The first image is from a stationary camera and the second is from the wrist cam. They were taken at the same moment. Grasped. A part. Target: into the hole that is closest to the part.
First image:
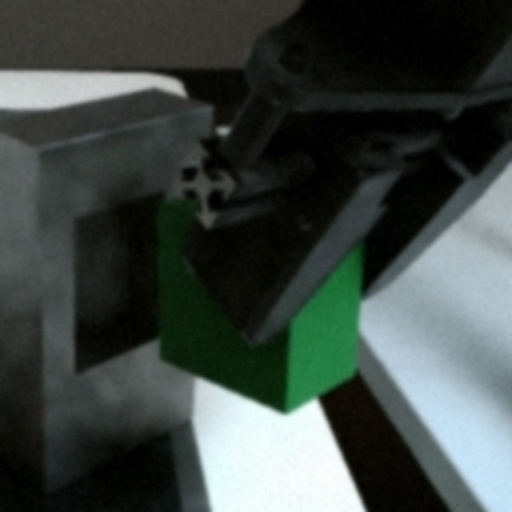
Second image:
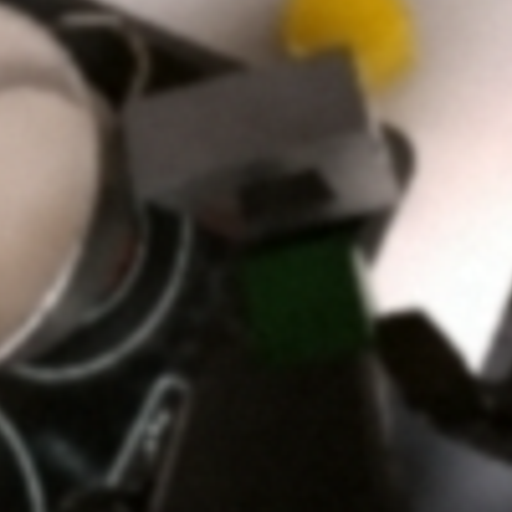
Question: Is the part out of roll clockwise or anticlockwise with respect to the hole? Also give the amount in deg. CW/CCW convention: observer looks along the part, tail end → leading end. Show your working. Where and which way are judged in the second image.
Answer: Across its leading end, its midline runs from x=258, y=274 to x=357, y=249
Matched to the hole, that would run from x=259, y=274 to x=357, y=249
So it's rolled about 1° clockwise
So: clockwise, 1°
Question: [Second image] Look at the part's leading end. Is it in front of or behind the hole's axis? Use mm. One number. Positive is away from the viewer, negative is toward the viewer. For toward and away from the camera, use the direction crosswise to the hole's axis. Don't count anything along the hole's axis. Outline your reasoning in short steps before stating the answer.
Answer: The second image: leading end at x=308, y=261, hole at x=275, y=197
The first image: leading end at x=196, y=270, hole at x=119, y=282
Let g be the gap along the axis, d the offset away from the second image's camera, and s the offset to the right in the second image
s ≈ 5.0 mm
In the second image it looks 17.1 mm out along the axis: 0.98 g + 0.21 d = 17.1
In the first image it looks -10.9 mm across the axis (down is positive): 0.89 d - 0.45 s = -10.9
Solving: g = 19.5 mm, d = -9.7 mm
So: -9.7
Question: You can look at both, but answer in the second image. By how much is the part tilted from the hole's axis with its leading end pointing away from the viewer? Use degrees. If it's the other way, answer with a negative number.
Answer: 5
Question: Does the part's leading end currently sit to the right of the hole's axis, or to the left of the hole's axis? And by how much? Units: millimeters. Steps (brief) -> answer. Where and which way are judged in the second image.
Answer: Leading end at x=308, y=261, hole at x=275, y=197
Gap along the axis ≈ 19.6 mm
Pushed straight in, it lands at x=292, y=185
Its miss has a component of 18.8 px to the right
Scale that way ≈ 3.8 px/mm
Offset = 18.8 / 3.8 = 4.9 mm
So: right, 4.9 mm
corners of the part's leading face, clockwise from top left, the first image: x=156, y=203, x=233, y=179, x=230, y=328, x=159, y=361
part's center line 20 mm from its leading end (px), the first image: x=261, y=292
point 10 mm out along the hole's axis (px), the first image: x=147, y=296
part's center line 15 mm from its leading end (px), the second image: x=321, y=323
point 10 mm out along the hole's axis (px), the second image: x=282, y=234
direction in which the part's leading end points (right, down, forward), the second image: [-0.20, -0.87, 0.45]
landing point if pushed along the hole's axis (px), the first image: x=139, y=244
